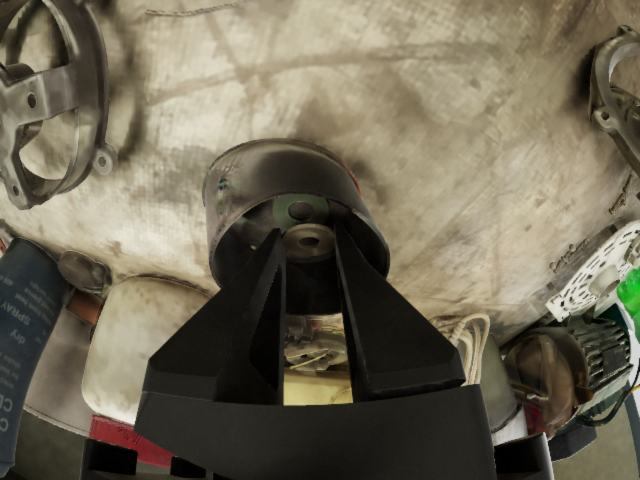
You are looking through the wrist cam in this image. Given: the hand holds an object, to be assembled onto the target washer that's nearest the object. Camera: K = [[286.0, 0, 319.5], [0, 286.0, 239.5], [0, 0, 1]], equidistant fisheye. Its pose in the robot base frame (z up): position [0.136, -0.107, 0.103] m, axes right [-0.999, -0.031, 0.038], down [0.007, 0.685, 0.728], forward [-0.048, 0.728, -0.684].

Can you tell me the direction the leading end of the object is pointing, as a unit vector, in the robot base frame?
[0.01, -0.19, -0.98]

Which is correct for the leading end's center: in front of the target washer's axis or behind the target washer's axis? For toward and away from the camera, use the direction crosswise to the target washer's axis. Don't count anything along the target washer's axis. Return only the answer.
behind

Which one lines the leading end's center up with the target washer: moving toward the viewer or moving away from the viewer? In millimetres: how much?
toward, 2.4 mm

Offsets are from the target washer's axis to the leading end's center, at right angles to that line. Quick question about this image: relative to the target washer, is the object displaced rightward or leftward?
It's displaced rightward.

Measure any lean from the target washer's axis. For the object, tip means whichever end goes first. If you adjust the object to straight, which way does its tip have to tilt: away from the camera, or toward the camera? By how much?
Away from the camera, 11 degrees

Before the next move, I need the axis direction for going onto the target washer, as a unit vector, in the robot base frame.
[0.00, 0.00, -1.00]

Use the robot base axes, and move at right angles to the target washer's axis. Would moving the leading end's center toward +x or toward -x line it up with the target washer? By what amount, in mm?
+x, 3.2 mm

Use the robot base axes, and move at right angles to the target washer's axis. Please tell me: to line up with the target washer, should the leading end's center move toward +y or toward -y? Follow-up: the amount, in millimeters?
-y, 2.5 mm
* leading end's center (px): (308, 239)
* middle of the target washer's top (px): (301, 211)
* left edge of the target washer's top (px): (272, 211)
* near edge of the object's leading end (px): (309, 223)
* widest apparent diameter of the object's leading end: 56 px
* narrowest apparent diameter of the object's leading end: 30 px
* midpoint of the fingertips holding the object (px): (308, 236)
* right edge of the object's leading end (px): (336, 238)
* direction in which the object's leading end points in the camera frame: [-0.04, -0.85, 0.53]
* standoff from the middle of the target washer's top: 14.9 mm
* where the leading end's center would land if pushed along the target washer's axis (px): (308, 215)
